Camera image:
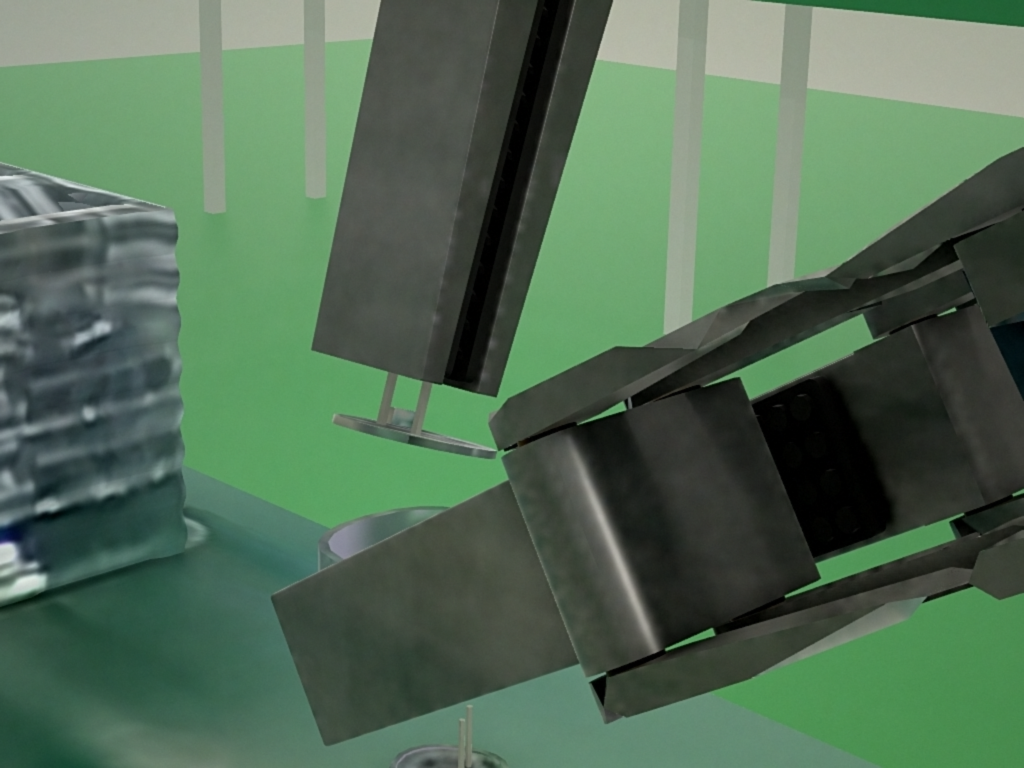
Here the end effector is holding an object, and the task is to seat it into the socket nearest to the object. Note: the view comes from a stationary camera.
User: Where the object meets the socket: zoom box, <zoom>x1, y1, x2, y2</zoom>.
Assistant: <zoom>290, 300, 580, 590</zoom>
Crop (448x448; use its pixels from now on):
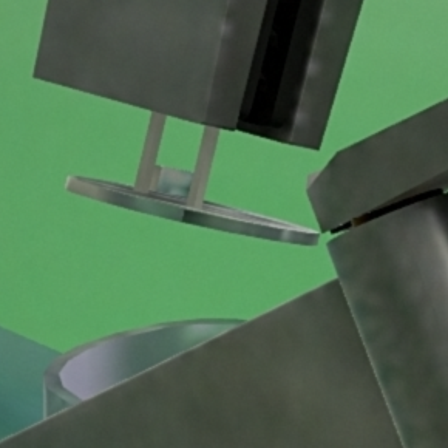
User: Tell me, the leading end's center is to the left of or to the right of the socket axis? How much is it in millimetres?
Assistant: 0 mm
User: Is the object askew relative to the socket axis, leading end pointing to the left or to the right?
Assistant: Left
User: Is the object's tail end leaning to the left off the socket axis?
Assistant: No
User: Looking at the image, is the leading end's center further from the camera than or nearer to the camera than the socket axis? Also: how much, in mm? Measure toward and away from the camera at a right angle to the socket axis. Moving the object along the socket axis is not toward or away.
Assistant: 0 mm
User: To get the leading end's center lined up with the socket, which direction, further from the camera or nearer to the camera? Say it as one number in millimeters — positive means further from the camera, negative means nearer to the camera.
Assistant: 0
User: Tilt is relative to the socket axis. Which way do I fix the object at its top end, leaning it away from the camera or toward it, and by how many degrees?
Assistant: Toward the camera, 15°
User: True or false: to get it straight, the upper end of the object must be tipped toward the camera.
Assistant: True
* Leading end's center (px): (191, 217)
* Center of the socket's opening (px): (191, 369)
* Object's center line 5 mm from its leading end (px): (204, 162)
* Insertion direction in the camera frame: [-0.02, 0.96, 0.29]
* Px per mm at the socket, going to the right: 11.0
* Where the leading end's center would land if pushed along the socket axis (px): (190, 369)
